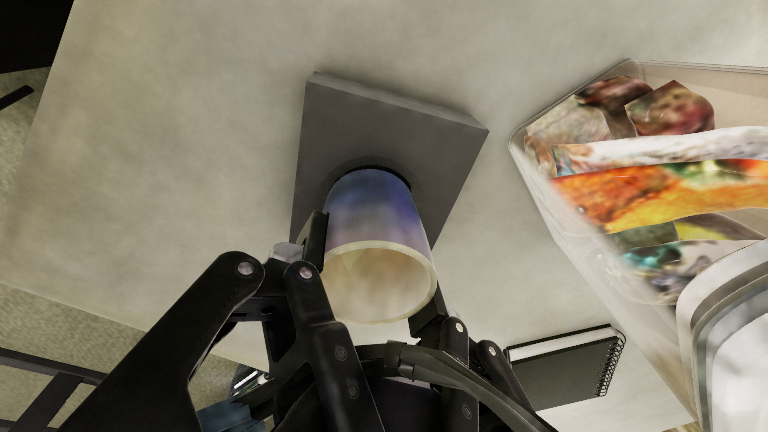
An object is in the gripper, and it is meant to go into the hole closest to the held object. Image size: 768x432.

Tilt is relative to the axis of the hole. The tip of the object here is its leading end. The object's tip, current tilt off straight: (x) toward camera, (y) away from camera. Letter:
x
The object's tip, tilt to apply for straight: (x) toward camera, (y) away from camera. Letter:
y
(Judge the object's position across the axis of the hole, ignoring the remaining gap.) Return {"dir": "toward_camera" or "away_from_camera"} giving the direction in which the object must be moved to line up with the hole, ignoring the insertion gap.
{"dir": "away_from_camera"}
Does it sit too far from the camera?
No.
